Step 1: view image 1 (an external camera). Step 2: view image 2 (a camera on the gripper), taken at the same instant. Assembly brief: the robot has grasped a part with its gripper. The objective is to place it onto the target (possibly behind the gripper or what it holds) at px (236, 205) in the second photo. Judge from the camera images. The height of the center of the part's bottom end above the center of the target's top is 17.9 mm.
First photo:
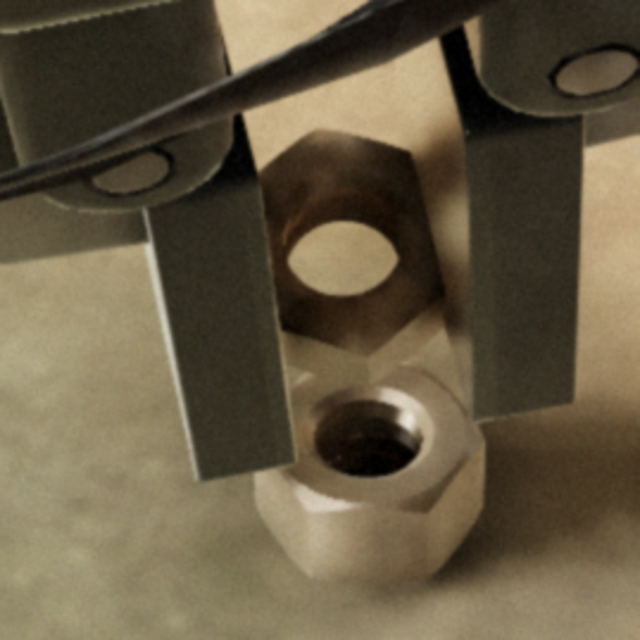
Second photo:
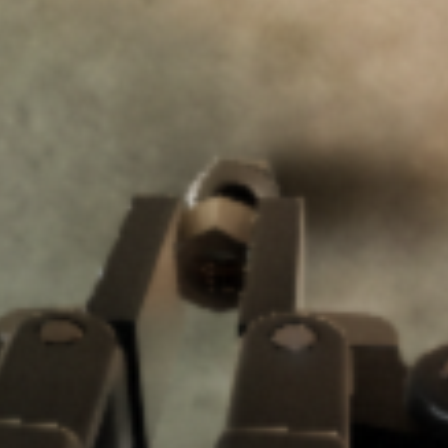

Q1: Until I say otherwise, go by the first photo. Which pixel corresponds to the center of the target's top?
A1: (368, 431)

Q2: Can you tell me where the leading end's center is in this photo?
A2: (343, 277)

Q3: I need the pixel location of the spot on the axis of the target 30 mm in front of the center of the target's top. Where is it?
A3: (365, 126)

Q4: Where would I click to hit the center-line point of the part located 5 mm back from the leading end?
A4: (342, 255)

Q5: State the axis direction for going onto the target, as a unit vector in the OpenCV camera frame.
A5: [0.19, 0.69, 0.69]

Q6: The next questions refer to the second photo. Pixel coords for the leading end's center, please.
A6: (222, 237)

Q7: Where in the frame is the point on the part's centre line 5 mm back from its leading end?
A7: (219, 258)

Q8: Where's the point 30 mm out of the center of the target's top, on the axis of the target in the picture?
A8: (235, 242)

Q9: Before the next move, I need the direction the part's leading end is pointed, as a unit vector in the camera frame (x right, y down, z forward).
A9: [0.06, -0.45, 0.89]

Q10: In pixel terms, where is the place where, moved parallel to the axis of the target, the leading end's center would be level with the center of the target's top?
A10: (224, 215)

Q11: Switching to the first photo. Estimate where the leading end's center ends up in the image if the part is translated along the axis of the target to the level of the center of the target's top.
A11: (345, 452)

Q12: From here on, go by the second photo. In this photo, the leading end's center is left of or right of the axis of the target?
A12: left

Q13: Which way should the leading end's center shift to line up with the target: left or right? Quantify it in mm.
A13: 2 mm right

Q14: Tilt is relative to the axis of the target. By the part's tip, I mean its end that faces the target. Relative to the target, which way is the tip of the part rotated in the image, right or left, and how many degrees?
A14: Right, 5 degrees

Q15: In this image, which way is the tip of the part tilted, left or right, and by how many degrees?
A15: Right, 5 degrees

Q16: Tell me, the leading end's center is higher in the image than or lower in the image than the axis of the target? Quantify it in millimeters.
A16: 2 mm lower

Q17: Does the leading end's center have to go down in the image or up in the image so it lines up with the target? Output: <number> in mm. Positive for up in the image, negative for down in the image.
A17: 2

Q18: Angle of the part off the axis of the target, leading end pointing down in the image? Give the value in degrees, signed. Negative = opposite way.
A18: -27

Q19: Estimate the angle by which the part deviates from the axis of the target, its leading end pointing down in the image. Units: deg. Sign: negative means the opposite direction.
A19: -27

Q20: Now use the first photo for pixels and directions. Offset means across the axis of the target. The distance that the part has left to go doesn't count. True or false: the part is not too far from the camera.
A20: True

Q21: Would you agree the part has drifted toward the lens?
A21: Yes
